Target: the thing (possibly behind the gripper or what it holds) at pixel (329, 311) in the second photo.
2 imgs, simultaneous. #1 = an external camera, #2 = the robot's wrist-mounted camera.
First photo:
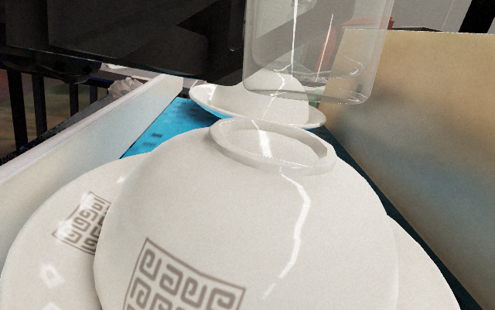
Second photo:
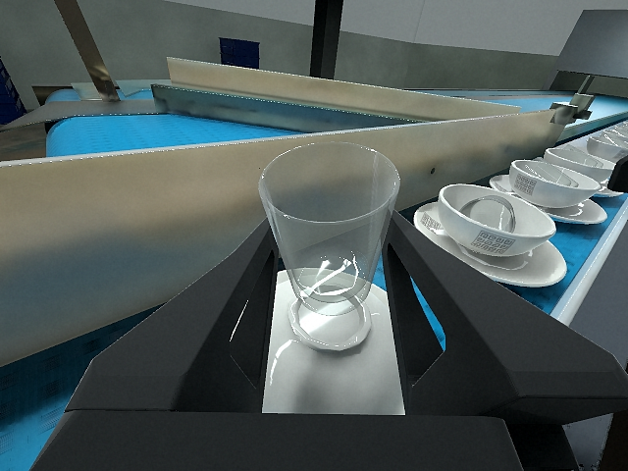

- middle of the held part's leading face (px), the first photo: (302, 97)
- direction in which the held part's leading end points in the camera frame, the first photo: [-0.12, 0.98, 0.15]
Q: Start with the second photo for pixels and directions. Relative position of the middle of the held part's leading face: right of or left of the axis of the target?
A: left
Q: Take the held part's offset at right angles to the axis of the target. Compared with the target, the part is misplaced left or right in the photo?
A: Left
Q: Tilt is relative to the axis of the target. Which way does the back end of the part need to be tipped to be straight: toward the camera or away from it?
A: The back end needs to be tipped away from the camera.
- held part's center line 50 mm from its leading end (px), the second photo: (329, 211)
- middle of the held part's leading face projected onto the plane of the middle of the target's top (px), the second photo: (327, 302)
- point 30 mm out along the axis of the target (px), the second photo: (338, 271)
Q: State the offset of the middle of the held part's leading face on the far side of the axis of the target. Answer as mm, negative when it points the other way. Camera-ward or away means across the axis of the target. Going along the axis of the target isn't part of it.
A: 6.0
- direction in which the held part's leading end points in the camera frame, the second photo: [0.06, 0.68, 0.73]
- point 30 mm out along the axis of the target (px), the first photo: (294, 48)
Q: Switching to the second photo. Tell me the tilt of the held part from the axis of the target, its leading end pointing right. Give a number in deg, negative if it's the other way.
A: 7
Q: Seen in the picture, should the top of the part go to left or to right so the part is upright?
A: right
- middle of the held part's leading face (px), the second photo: (331, 282)
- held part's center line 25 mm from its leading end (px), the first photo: (314, 17)
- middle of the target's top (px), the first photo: (273, 136)
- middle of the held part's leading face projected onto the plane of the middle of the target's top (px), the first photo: (290, 142)
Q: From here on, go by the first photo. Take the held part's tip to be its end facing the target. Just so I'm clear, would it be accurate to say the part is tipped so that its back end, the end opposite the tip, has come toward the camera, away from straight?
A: No
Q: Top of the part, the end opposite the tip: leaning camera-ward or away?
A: Away
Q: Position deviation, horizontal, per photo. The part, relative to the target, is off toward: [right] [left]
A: Right
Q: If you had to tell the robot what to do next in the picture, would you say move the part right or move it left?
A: I'd say move it left.
